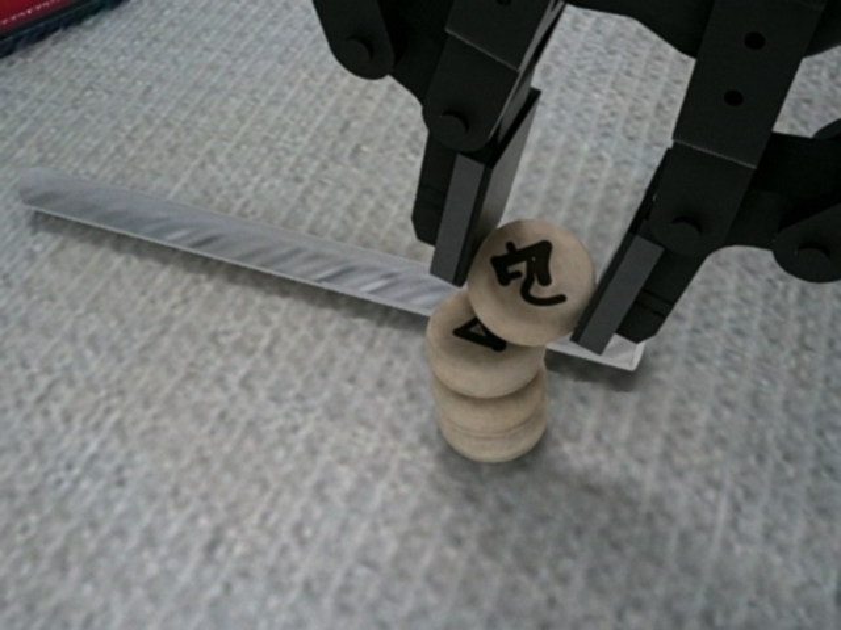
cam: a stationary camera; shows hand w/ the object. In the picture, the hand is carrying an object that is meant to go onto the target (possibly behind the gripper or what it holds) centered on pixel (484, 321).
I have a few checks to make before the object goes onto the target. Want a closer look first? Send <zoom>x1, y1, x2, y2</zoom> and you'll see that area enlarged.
<zoom>360, 120, 720, 480</zoom>
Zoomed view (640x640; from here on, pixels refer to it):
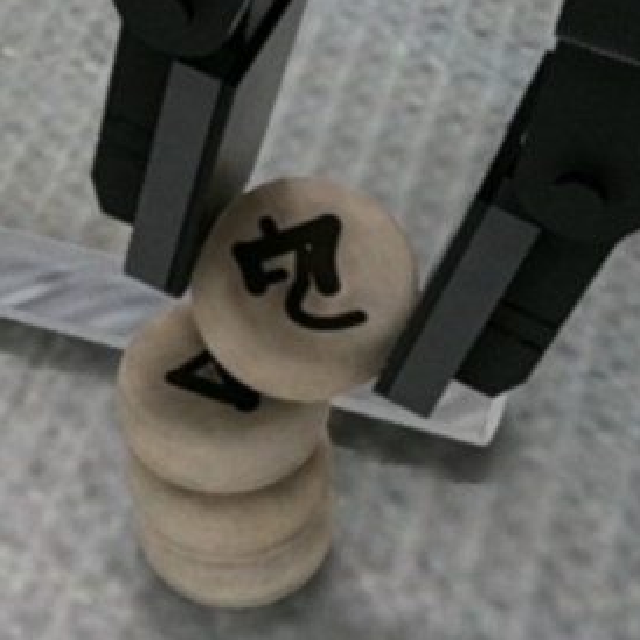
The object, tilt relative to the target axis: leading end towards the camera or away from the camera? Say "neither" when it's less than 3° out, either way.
Away
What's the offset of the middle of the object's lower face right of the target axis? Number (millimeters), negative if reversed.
+8.8
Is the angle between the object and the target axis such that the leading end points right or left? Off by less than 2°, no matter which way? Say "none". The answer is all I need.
Left
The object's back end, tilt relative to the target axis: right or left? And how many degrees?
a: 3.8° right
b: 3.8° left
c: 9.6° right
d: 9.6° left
c
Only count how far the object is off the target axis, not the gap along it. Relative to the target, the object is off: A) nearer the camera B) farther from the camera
B
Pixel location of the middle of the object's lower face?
(295,310)
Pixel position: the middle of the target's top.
(221,358)
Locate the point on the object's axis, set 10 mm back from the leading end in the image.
(311,270)
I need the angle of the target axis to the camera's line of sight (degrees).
44.2°
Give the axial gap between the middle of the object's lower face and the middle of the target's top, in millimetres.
5.5 mm
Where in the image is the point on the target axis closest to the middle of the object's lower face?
(218,325)
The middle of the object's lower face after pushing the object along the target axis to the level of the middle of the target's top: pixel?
(296,344)
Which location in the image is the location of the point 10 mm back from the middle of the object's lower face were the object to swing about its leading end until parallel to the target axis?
(294,245)
